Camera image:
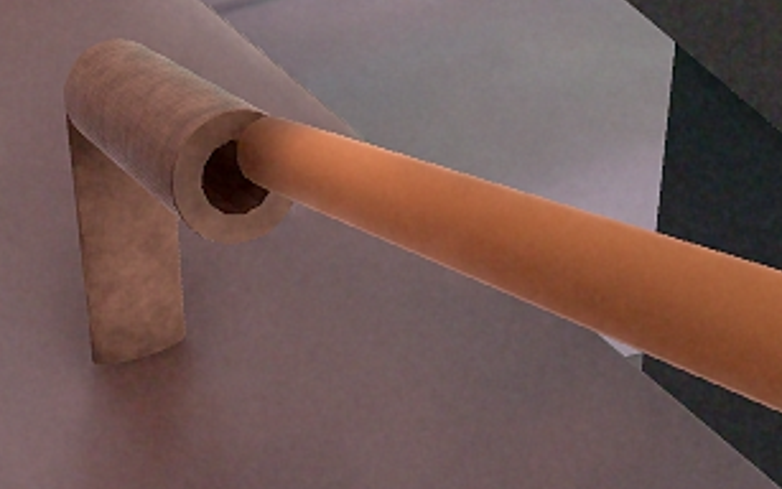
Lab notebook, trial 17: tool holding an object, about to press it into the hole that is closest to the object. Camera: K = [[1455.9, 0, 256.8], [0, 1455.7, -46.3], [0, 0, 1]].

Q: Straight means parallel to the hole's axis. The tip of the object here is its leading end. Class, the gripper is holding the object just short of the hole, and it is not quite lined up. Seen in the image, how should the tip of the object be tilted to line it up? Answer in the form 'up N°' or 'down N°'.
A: up 4.8°
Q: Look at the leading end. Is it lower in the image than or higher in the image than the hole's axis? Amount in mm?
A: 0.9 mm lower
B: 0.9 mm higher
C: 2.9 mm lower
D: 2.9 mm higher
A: D
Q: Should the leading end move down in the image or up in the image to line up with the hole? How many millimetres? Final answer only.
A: Down, 2.9 mm
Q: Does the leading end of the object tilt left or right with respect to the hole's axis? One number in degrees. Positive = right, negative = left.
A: -0.8
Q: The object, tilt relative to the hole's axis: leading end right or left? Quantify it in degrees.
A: Left, 0.8°
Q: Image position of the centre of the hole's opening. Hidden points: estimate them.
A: (238, 177)
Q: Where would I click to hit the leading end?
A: (265, 149)
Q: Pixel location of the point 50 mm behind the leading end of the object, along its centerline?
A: (534, 249)
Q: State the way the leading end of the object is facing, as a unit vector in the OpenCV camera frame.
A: [-0.36, -0.01, 0.93]
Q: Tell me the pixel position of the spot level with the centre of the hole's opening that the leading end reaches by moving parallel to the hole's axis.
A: (261, 147)
